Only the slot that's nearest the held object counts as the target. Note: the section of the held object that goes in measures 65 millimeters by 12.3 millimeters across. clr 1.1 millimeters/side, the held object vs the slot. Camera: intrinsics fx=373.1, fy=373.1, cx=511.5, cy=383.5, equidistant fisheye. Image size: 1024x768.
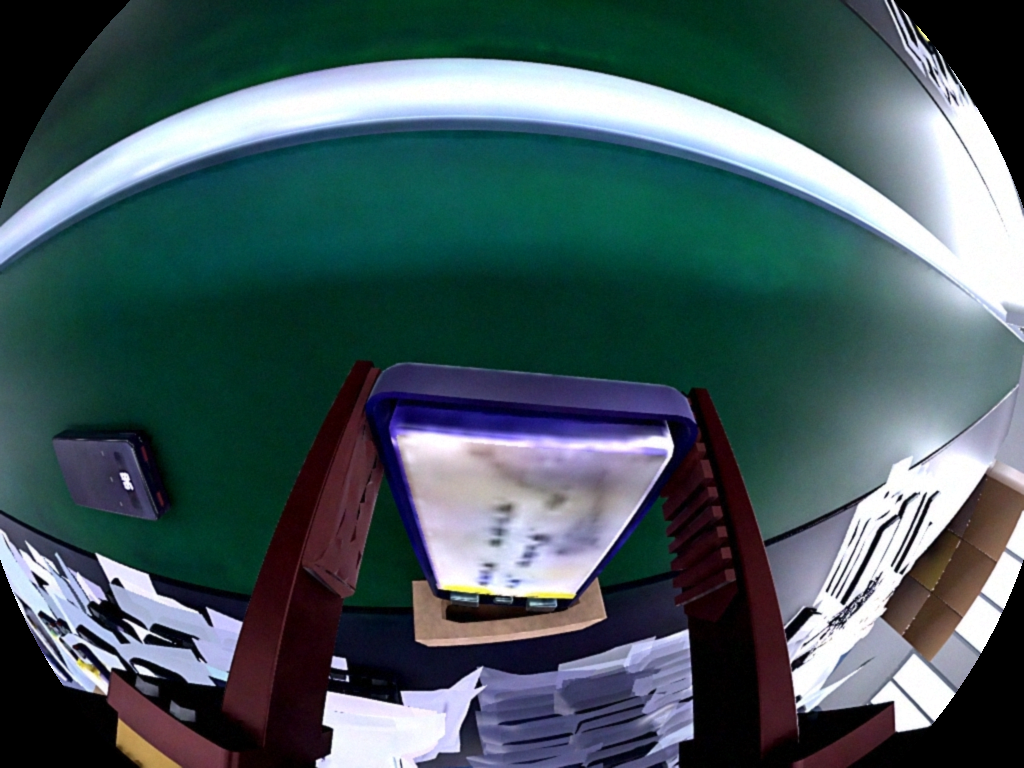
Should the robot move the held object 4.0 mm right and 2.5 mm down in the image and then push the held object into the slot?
Not yet. Tilt the held object's tail end 4° down in the image, pivoting on its leading end. Roll it 11° counterclockwise, as seen from its tail end. Then make that move, and guide it straight in.
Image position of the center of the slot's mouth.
x=511, y=604
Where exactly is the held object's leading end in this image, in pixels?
x=502, y=599
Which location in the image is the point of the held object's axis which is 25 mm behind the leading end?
x=505, y=585
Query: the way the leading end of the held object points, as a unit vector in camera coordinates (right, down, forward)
[-0.07, 0.74, 0.67]
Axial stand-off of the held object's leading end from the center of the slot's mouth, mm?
Can't tell exactly when looking along the axis: roughly 0 to 8 mm. A look from the side would settle it.
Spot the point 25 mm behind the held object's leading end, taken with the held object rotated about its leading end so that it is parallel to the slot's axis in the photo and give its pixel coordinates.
x=505, y=589
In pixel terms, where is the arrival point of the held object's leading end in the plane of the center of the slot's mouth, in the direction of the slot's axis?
x=502, y=599
